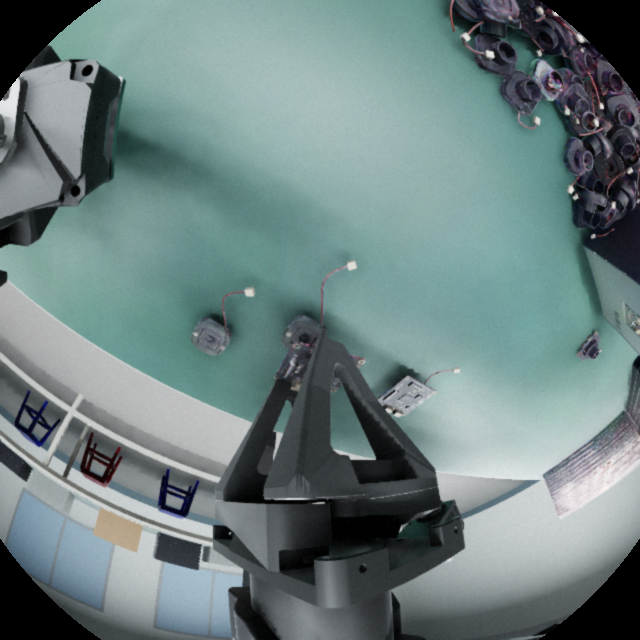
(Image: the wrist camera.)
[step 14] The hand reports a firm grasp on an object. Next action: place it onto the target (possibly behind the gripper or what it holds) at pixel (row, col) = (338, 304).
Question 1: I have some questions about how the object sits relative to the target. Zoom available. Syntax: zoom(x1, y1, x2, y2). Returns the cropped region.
zoom(240, 290, 360, 410)
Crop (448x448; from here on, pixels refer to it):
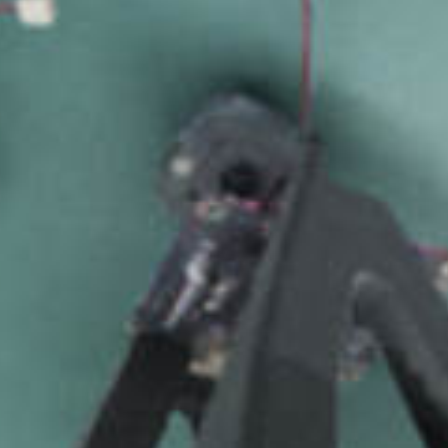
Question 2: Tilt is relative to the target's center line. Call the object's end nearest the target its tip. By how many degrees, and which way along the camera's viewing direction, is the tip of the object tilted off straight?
12° toward the camera
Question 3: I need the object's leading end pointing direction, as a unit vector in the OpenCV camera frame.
[0.02, -0.74, 0.67]
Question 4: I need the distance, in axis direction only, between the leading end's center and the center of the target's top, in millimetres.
27 mm
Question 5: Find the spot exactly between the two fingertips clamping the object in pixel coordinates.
[258, 261]
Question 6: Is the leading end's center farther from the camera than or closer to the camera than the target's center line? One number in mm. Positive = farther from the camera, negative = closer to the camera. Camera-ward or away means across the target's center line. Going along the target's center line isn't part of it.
-2
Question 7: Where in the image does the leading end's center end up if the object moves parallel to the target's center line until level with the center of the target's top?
[286, 172]
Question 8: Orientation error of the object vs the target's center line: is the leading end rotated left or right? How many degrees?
Right, 2°
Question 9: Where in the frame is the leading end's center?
[288, 291]
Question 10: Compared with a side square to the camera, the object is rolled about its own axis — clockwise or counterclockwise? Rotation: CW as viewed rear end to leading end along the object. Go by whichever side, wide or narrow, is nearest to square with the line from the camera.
Clockwise
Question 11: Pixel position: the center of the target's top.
[239, 182]
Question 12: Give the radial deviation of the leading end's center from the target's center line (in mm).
8 mm
